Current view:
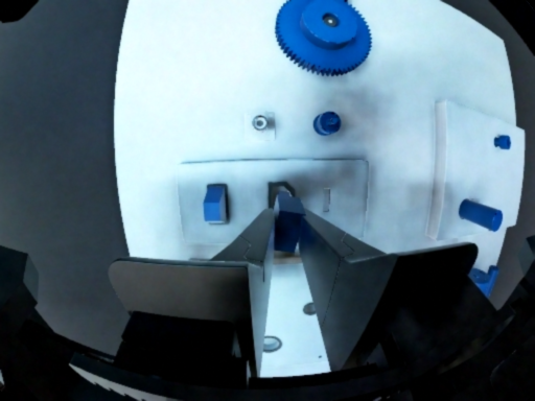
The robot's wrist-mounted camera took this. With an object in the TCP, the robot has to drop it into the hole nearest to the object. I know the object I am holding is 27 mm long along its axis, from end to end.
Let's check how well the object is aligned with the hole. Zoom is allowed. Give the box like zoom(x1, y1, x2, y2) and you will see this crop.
zoom(220, 160, 330, 270)
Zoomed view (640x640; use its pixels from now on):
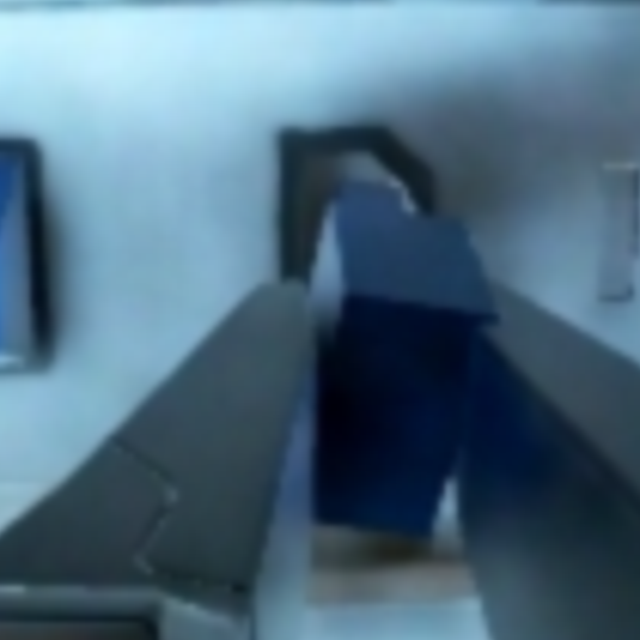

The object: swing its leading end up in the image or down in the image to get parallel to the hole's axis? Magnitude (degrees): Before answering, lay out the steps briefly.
Leading end at (360, 262)
20 mm back along its center line: (381, 376)
If it were straight, that would be at (385, 323)
The difference has a component of 55.4 px down in the image
At about 11.95 px/mm, that's 55.4 / 11.95 = 4.6 mm
Its rear end leans asin(4.6 / 20) = 13° that way, so its leading end points up in the image
Final answer: down, 13°
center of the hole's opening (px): (356, 244)
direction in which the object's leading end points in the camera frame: [-0.03, -0.44, 0.90]

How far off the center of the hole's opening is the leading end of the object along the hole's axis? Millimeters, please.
Unclear when looking along the axis: about 0 to 11 mm. A side view would settle it.
